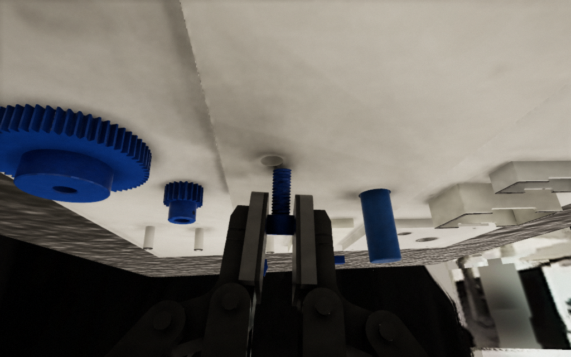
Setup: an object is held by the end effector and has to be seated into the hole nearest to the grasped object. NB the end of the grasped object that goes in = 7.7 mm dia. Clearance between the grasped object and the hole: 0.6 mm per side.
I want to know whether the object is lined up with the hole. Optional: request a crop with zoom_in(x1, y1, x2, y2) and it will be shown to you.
zoom_in(230, 130, 340, 240)
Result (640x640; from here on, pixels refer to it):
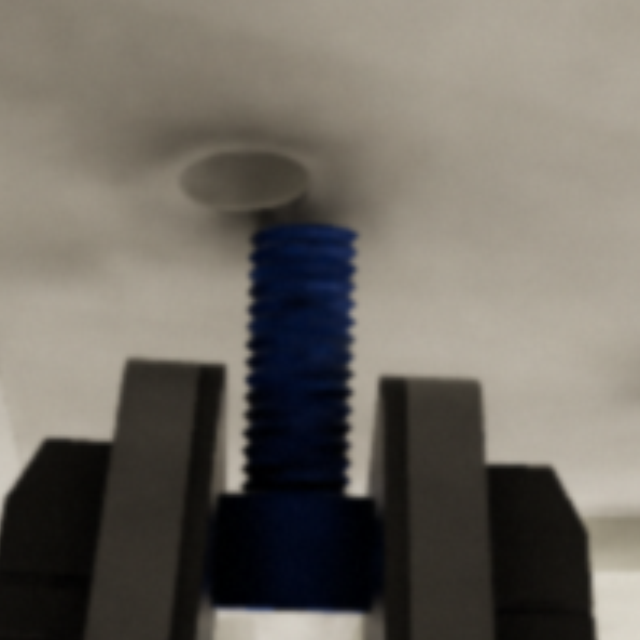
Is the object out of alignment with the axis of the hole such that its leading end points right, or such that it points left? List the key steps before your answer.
Leading end at (304, 233)
20 mm back along its center line: (295, 515)
If it were straight, that would be at (317, 504)
The difference has a component of 21.7 px left
At about 14.56 px/mm, that's 21.7 / 14.56 = 1.5 mm
Its tail end leans asin(1.5 / 20) = 4° that way, so its leading end points right
So: right
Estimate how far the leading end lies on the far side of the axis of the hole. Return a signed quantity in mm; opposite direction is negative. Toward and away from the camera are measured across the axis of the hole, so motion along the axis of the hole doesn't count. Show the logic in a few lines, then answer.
Leading end at (304, 233), hole at (243, 183)
Gap along the axis ≈ 2.2 mm
Pushed straight in, it lands at (302, 206)
Its miss has a component of 24.7 px away from the camera
Scale that way ≈ 6.09 px/mm
Offset = 24.7 / 6.09 = 4.1 mm
So: 4.1
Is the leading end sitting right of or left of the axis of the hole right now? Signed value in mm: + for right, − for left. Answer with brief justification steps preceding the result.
Leading end at (304, 233), hole at (243, 183)
Gap along the axis ≈ 2.2 mm
Pushed straight in, it lands at (302, 206)
Its miss has a component of 57.9 px right
Scale that way ≈ 14.06 px/mm
Offset = 57.9 / 14.06 = 4.1 mm
So: 4.1
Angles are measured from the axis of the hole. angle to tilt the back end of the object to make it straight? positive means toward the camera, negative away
+13°
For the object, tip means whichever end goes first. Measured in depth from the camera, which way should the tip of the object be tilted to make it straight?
Away from the camera
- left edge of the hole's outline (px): (179, 186)
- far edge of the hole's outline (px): (246, 211)
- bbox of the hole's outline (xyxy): [179, 154, 308, 211]
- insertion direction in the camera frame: [-0.05, -0.92, 0.39]
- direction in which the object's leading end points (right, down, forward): [0.03, -0.98, 0.17]
